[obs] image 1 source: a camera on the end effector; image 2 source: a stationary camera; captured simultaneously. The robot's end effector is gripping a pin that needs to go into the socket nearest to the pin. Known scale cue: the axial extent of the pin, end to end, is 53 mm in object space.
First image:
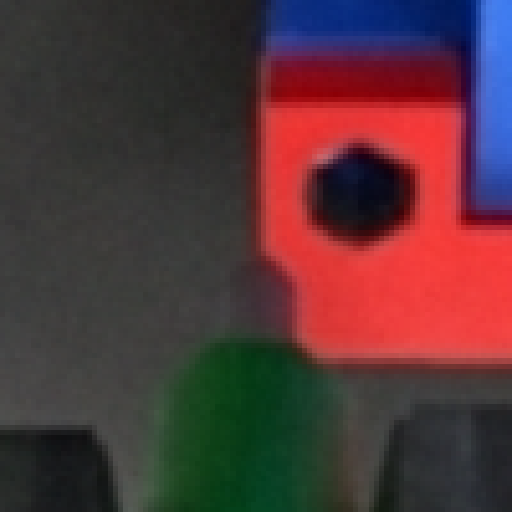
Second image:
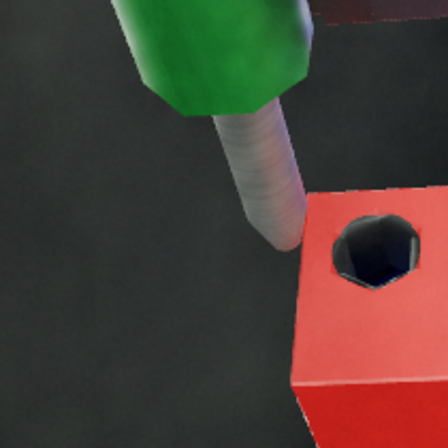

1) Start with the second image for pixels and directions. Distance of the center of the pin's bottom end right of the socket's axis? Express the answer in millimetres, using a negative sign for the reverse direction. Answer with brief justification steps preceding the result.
Leading end at (287, 241), socket at (376, 248)
Gap along the axis ≈ 6.5 mm
Pushed straight in, it lands at (300, 277)
Its miss has a component of 81.1 px left
Scale that way ≈ 9.6 px/mm
Offset = 81.1 / 9.6 = 8.4 mm
Answer: -8.4
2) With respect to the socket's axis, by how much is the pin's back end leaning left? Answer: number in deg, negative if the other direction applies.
-2
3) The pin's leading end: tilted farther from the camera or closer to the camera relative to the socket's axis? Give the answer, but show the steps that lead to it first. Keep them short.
Leading end at (287, 241)
20 mm back along its center line: (241, 96)
If it were straight, that would be at (238, 107)
The difference has a component of 10.2 px farther from the camera
At about 8.49 px/mm, that's 10.2 / 8.49 = 1.2 mm
Its back end leans asin(1.2 / 20) = 3° that way, so its leading end points closer to the camera
Answer: Closer
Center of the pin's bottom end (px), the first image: (261, 267)
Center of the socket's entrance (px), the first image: (360, 194)
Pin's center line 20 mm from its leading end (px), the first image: (256, 392)
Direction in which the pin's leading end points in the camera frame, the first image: [0.07, -0.48, 0.88]
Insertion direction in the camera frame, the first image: [0.07, -0.53, 0.84]
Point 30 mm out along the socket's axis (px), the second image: (321, 46)
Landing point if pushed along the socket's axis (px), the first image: (263, 227)
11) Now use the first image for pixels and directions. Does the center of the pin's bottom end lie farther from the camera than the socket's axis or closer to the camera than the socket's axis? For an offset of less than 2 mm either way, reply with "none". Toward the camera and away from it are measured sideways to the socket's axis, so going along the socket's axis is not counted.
Farther
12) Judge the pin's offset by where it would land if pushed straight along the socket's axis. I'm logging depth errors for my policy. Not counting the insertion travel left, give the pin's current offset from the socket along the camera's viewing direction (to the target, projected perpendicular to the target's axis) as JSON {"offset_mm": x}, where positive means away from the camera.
{"offset_mm": 3.2}
